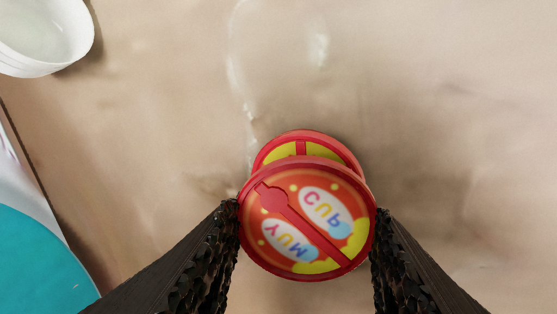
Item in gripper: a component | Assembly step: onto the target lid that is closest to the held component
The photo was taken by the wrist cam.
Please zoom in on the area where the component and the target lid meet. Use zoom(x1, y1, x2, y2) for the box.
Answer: zoom(150, 14, 450, 314)
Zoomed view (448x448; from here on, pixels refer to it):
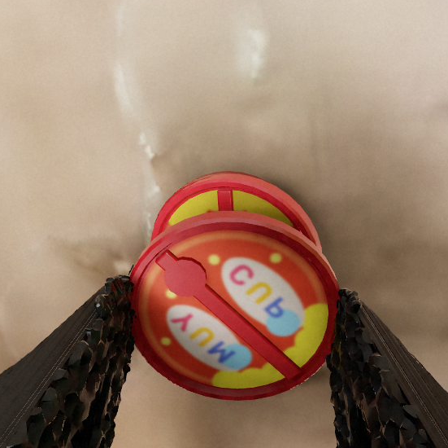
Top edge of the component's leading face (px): (234, 210)
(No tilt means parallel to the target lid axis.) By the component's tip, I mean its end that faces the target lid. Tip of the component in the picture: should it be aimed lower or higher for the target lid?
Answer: lower
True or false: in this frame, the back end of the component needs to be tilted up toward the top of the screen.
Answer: True
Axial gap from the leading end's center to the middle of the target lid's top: 20.1 mm
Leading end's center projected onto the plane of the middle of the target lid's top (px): (250, 272)
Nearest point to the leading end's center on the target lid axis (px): (205, 299)
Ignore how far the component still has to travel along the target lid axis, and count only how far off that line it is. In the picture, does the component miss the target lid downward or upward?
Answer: It misses downward in the picture.
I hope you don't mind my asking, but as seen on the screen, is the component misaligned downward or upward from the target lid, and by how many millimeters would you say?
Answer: Downward, 1.1 mm
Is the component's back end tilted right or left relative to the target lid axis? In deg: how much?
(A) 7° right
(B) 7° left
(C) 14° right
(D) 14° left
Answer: C
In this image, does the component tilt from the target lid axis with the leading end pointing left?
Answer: Yes
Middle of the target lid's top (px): (228, 265)
